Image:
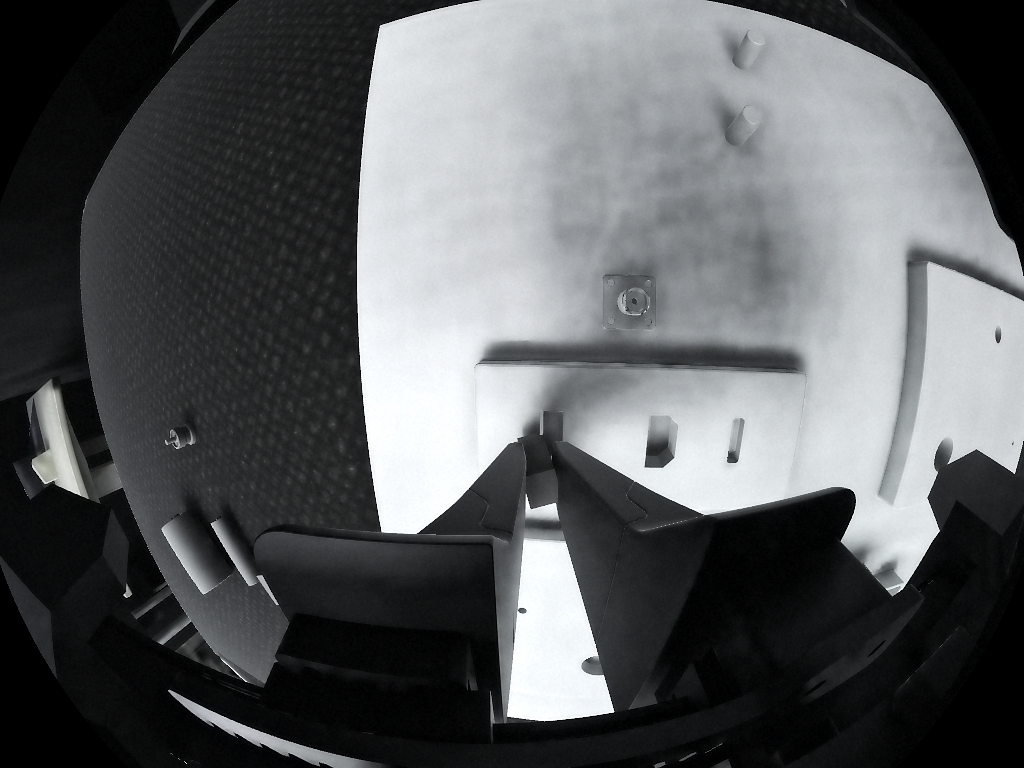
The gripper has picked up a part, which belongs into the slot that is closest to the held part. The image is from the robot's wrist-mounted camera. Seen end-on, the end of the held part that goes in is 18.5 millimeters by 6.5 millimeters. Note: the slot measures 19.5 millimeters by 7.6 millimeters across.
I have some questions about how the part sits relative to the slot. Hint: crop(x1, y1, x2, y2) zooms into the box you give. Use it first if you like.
crop(470, 370, 620, 520)
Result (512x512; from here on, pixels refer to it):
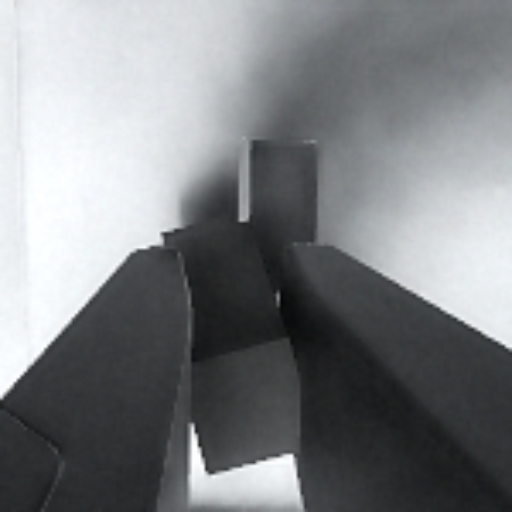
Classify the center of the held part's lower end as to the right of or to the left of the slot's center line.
Left
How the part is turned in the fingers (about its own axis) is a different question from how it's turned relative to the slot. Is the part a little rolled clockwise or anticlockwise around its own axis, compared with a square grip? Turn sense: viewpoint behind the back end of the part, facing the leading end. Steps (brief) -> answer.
Across its leading end, its midline runs from (184, 321) to (248, 304)
Square in the fingers, that would run from (183, 313) to (249, 311)
So it's rolled about 14° anticlockwise
=> Anticlockwise
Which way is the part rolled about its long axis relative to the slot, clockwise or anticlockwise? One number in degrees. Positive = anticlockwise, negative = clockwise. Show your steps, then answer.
Across its leading end, its midline runs from (184, 321) to (248, 304)
Matched to the slot, that would run from (183, 313) to (249, 312)
So it's rolled about 15° anticlockwise
=> 15
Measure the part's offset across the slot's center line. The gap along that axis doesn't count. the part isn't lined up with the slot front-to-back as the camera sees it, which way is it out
back, away from the camera
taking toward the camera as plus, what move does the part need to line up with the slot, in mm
+8.4 mm
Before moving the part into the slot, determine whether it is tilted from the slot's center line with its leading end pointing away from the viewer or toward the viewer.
Away
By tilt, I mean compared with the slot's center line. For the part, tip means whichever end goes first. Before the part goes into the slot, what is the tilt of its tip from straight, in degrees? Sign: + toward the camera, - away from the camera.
-9°
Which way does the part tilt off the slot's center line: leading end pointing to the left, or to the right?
Left
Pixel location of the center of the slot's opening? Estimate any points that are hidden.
(276, 237)
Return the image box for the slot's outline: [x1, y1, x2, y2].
[236, 139, 318, 331]
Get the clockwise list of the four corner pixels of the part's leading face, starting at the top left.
(160, 232), (226, 215), (270, 388), (206, 405)
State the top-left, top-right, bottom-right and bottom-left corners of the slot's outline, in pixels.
(238, 139), (318, 142), (312, 331), (236, 327)
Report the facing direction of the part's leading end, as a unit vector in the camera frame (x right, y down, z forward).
[-0.04, -0.09, 1.00]
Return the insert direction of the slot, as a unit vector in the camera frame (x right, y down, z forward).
[0.19, -0.19, 0.96]
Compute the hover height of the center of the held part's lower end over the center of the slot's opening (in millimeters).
2.5 mm
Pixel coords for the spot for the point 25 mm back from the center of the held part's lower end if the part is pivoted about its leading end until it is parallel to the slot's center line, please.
(174, 431)
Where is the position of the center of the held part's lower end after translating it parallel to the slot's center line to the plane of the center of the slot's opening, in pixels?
(219, 303)
